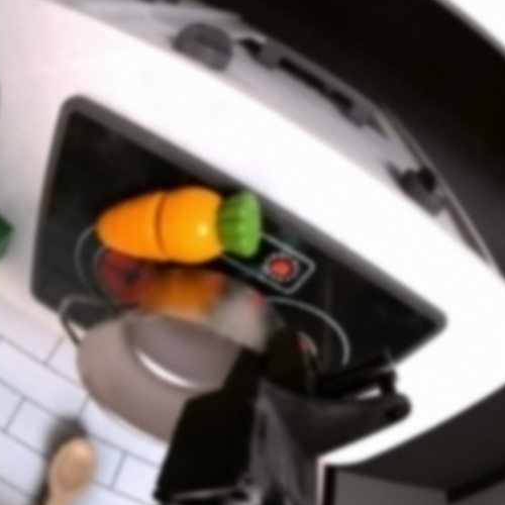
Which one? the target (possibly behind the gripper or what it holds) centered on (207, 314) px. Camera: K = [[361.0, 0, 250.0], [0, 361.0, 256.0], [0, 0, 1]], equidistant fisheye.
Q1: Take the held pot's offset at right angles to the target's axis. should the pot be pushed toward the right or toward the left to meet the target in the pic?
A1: toward the left
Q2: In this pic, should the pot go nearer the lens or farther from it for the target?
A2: Farther
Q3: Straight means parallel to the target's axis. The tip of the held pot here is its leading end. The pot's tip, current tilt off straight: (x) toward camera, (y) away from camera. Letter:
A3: y
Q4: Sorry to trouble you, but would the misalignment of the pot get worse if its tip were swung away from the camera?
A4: Yes
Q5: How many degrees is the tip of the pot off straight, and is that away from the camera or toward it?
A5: 5°, away from the camera
